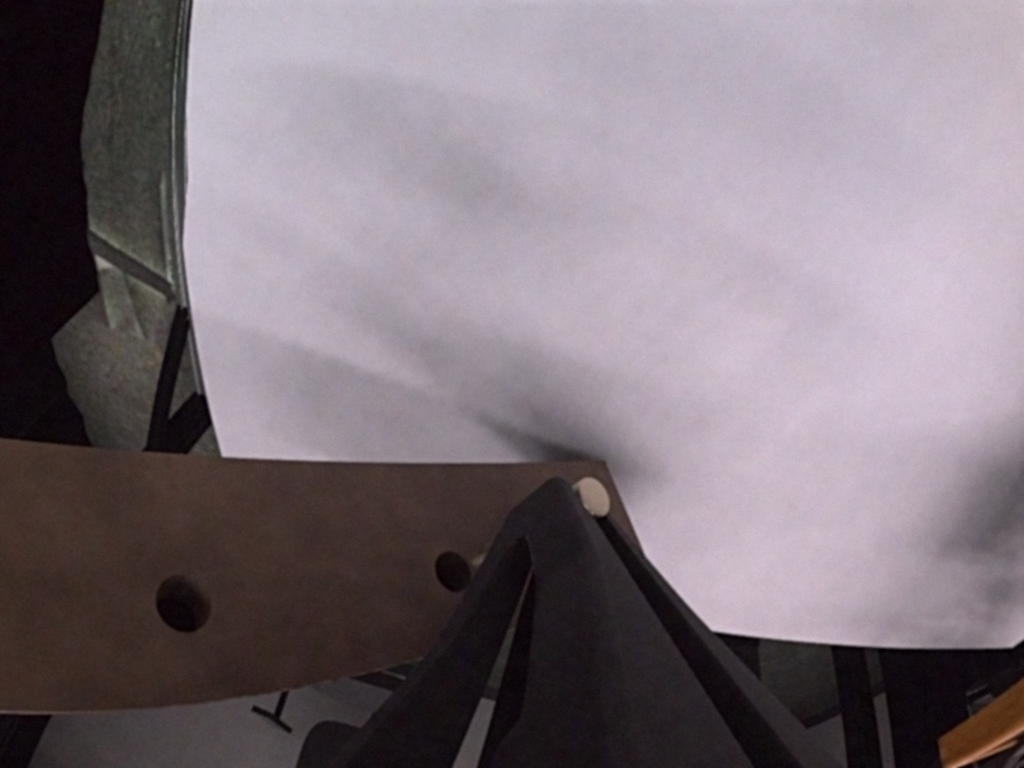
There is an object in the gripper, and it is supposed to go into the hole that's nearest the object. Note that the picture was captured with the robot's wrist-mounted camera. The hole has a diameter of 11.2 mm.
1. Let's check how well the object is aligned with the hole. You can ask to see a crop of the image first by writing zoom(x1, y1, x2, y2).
zoom(390, 520, 490, 620)
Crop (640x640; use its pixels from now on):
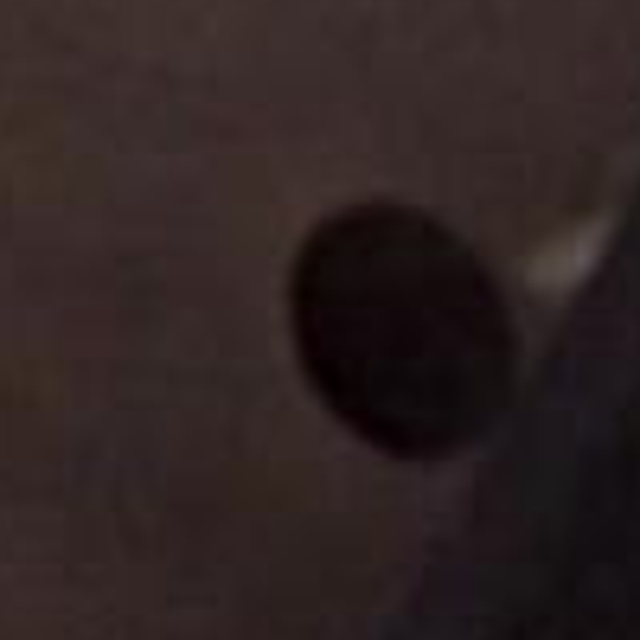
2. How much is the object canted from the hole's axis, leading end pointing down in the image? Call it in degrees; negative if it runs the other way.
0
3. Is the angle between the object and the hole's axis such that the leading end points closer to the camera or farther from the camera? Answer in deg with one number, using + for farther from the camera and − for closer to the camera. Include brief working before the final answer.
If it were straight, the object would be seen about 43° from end-on
It's seen about 37° from end-on
Its back end leans 43 - 37 = 6° closer to the camera, so its leading end points farther from the camera
=> 6
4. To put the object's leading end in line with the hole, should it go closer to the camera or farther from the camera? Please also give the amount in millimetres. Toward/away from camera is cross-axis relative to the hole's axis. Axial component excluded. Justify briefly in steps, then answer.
Leading end at [562, 246], hole at [404, 330]
Gap along the axis ≈ 10.1 mm
Pushed straight in, it lands at [409, 321]
Its miss has a component of 8.6 px farther from the camera
Scale that way ≈ 19.18 px/mm
Offset = 8.6 / 19.18 = 0.4 mm
=> 0.4 mm closer
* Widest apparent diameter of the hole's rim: 279 px
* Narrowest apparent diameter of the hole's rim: 213 px
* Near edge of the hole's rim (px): [304, 378]
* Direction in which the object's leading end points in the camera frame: [-0.59, 0.53, 0.61]
